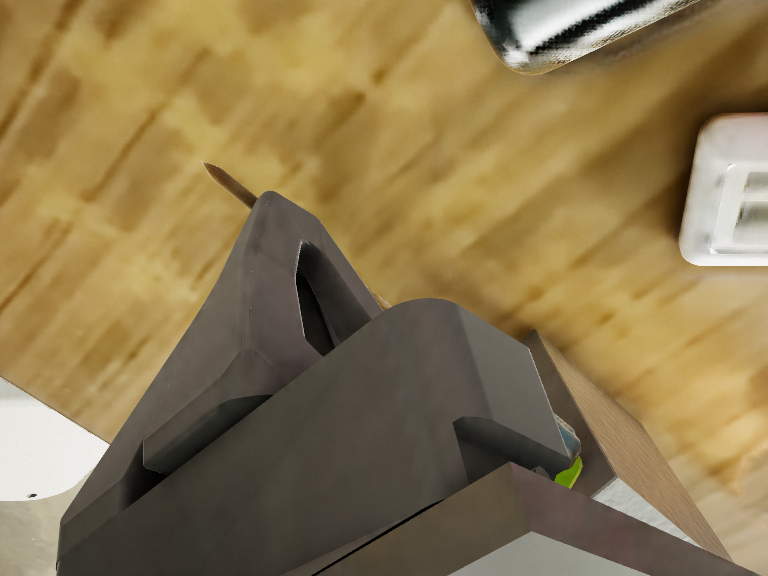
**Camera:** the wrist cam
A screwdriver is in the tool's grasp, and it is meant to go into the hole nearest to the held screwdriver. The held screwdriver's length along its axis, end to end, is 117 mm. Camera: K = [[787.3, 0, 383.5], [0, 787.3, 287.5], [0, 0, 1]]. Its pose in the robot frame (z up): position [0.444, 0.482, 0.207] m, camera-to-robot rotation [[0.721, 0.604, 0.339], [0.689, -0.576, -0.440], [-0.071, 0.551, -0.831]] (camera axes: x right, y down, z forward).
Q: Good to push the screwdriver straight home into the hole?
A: Not yet. Tilt the screwdriver's back end 4.2 deg away from the camera, pivoting on its leading end. Move the screwdriver 6.7 mm down in the image. Then slide it straight in.

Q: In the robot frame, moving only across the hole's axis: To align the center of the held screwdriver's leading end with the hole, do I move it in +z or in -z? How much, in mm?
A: 2.5 mm +z

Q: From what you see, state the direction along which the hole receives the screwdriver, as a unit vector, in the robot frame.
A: [1.00, 0.00, 0.00]

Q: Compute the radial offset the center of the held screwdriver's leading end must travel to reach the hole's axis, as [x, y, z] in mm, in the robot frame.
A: [0.0, -6.3, 2.5]

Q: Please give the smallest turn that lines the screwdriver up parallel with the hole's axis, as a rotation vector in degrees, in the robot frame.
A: [0, -4, 2]

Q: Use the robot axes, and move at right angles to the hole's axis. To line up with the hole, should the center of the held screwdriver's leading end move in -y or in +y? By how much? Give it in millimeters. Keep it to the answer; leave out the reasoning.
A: 6.3 mm -y

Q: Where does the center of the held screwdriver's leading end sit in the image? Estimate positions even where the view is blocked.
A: (565, 456)

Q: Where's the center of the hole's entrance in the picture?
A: (549, 476)

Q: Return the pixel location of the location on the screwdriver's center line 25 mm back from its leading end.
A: (502, 405)

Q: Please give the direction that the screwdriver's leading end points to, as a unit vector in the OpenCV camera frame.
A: [0.71, 0.58, 0.41]

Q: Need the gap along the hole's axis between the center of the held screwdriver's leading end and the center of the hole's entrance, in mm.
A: 0.6

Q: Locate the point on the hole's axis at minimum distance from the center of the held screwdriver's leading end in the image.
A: (547, 475)

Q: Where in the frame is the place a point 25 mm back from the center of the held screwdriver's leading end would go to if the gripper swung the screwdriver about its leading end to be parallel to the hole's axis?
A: (500, 402)

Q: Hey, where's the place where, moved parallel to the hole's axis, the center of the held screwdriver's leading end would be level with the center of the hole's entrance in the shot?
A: (567, 457)
